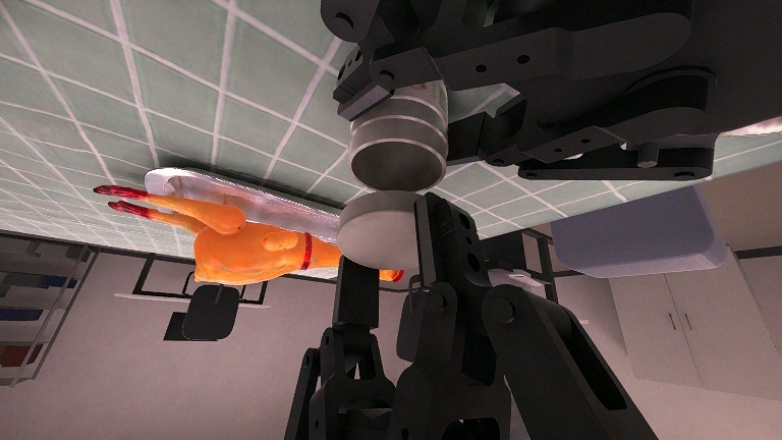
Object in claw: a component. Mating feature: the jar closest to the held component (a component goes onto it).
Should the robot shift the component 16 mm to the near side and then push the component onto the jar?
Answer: Not yet. Swing the component's back end 2.7° left and 14.4° to the far side, pivoting on its leading end. Then make that move, and slide it straight on.
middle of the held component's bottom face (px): [393, 226]
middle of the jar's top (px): [396, 171]
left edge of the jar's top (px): [347, 168]
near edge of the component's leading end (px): [394, 189]
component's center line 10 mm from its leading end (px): [393, 243]
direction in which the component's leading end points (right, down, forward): [0.01, -0.80, 0.59]
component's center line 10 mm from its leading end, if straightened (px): [392, 245]
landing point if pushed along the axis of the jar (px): [395, 188]
